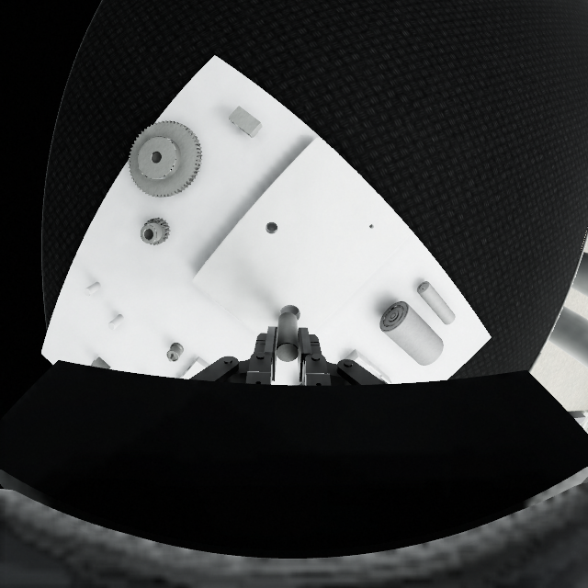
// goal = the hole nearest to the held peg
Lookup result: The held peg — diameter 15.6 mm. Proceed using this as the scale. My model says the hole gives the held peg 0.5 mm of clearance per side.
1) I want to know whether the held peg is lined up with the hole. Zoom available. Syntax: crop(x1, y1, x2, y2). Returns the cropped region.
crop(250, 270, 350, 370)
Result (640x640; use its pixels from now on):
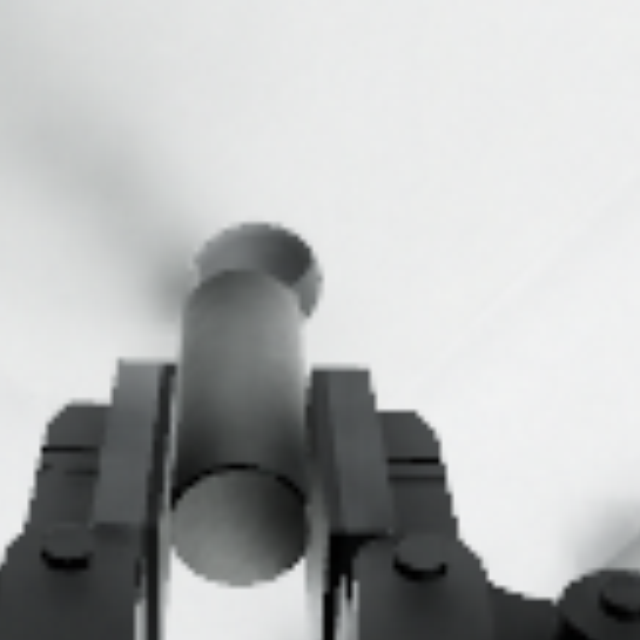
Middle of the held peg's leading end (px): (242, 322)
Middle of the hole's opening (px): (255, 283)
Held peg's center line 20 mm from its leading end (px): (241, 396)
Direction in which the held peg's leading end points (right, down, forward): [-0.01, -0.36, 0.93]
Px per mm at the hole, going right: 7.8
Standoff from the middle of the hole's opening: 0.001 m
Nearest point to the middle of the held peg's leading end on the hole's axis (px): (255, 286)
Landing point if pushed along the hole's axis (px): (242, 318)
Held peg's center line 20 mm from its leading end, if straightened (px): (242, 395)
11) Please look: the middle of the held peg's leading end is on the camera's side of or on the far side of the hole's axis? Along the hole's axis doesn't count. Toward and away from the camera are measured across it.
Far side
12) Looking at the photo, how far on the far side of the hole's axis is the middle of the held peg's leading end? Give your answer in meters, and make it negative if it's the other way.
0.005
